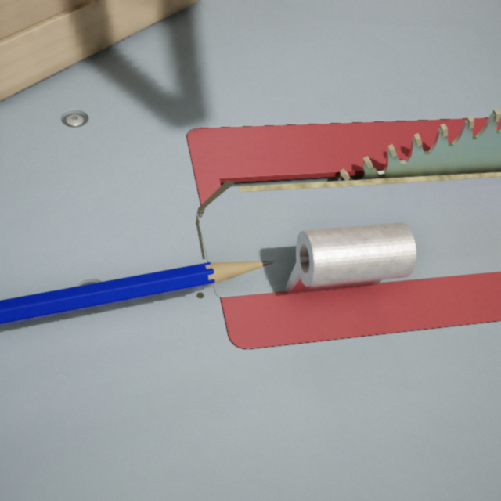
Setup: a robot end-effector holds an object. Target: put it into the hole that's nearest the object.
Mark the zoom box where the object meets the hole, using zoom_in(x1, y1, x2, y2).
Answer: zoom_in(150, 170, 330, 350)
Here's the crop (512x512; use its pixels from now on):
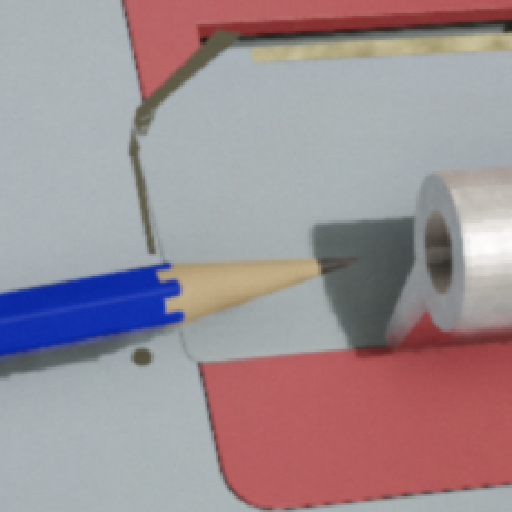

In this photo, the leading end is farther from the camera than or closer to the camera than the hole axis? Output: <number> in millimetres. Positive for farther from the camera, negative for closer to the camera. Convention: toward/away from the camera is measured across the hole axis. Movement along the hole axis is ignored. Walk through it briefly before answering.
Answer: Leading end at (358,259), hole at (438,252)
Gap along the axis ≈ 10.1 mm
Pushed straight in, it lands at (452,251)
Its miss has a component of 13.5 px closer to the camera
Scale that way ≈ 2.99 px/mm
Offset = 13.5 / 2.99 = 4.5 mm
=> -4.5

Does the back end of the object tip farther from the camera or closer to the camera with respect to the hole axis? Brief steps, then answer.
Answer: Leading end at (358,259)
30 mm back along its center line: (72,313)
If it were straight, that would be at (66,286)
The difference has a component of 2.5 px closer to the camera
At about 1.26 px/mm, that's 2.5 / 1.26 = 2.0 mm
Its back end leans asin(2.0 / 30) = 4° that way, so its leading end points farther from the camera
=> Closer
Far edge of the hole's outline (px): (425,253)
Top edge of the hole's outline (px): (434,210)
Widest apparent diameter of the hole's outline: 84 px
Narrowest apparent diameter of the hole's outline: 26 px
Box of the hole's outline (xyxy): [425, 210, 452, 294]
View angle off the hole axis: 72°
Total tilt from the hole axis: 6°
